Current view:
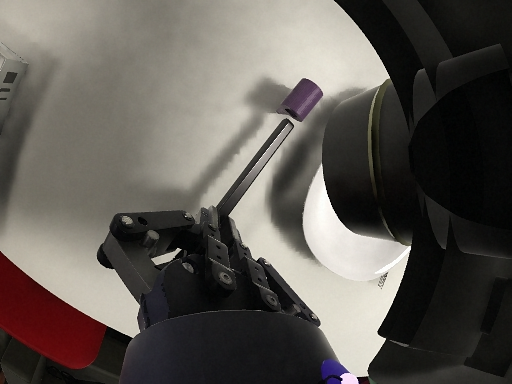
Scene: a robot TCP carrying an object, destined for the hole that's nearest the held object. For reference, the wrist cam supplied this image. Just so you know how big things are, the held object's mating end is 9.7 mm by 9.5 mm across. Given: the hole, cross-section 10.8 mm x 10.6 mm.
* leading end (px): [290, 121]
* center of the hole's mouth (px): [291, 113]
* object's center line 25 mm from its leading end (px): [272, 144]
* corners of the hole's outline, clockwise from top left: [284, 108], [288, 108], [298, 117], [293, 117]
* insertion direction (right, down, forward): [0.62, -0.78, -0.12]
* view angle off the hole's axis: 76 degrees
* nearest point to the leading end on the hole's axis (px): [287, 116]
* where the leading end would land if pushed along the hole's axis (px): [293, 117]
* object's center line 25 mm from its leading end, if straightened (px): [271, 144]
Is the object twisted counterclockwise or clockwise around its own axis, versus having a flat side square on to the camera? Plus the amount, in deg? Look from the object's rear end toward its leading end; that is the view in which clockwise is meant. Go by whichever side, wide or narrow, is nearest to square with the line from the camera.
Can't tell exactly from this view: probably between 54 degrees clockwise and 13 degrees clockwise. I'd look again from closer, or from another side.
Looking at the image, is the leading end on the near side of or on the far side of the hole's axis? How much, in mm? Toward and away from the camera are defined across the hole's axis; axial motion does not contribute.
Can't tell exactly from this view: somewhere between 3.0 mm to the near side and 12.0 mm to the far side. A closer look or another angle would help.
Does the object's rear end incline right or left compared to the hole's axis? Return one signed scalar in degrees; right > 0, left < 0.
1
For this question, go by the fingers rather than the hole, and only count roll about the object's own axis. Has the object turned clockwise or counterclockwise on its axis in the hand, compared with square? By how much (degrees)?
Unclear from this view: somewhere between 34 degrees clockwise and 6 degrees counterclockwise. A closer look or another angle would help.
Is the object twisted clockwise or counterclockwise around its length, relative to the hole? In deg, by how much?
Hard to tell from this view: probably between 27 degrees clockwise and 13 degrees counterclockwise. A closer look or another angle would help.
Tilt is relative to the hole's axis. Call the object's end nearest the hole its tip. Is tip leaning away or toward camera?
away
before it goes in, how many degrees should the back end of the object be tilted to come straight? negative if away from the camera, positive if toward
-3°
